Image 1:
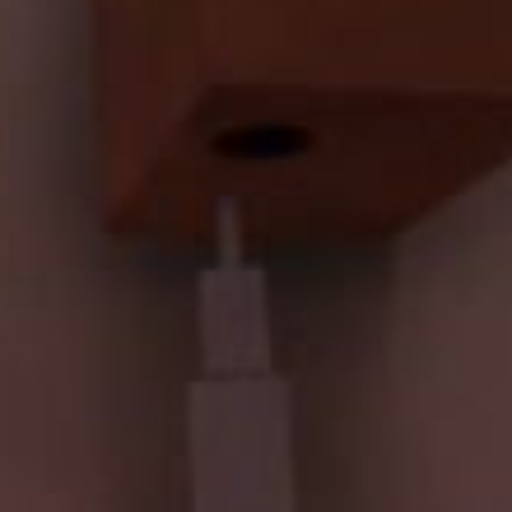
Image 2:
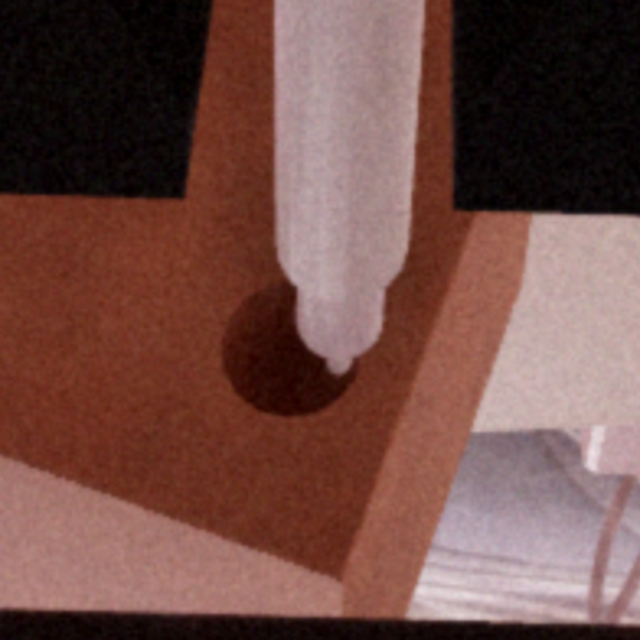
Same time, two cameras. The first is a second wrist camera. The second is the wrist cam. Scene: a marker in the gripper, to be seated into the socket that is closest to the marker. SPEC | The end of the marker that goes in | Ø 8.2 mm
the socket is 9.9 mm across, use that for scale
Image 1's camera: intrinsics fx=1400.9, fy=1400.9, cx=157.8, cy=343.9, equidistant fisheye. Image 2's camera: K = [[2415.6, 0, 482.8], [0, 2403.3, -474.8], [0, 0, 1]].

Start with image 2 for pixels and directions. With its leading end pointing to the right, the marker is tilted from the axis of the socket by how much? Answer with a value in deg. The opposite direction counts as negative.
-1
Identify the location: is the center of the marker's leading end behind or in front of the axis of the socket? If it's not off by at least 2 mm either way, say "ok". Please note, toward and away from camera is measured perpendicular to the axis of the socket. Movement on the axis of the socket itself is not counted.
in front
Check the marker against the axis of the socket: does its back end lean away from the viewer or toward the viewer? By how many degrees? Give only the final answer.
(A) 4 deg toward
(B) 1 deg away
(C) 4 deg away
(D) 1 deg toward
C
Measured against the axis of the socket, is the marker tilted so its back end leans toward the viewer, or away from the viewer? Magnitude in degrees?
away, 4 deg
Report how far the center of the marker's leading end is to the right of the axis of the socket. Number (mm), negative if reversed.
3.1
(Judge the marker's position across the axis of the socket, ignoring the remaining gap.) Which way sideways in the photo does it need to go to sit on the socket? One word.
left
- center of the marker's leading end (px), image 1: [227, 198]
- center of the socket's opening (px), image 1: [263, 142]
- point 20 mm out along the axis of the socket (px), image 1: [278, 362]
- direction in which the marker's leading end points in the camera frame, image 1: [-0.05, -1.00, 0.08]
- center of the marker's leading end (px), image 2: [338, 367]
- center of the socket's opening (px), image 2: [292, 347]
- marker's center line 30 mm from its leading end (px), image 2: [346, 113]
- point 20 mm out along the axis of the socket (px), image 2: [288, 214]
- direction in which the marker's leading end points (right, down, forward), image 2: [-0.06, 0.73, 0.68]
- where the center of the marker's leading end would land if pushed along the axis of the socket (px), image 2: [337, 404]
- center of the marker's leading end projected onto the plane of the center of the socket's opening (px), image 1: [223, 132]
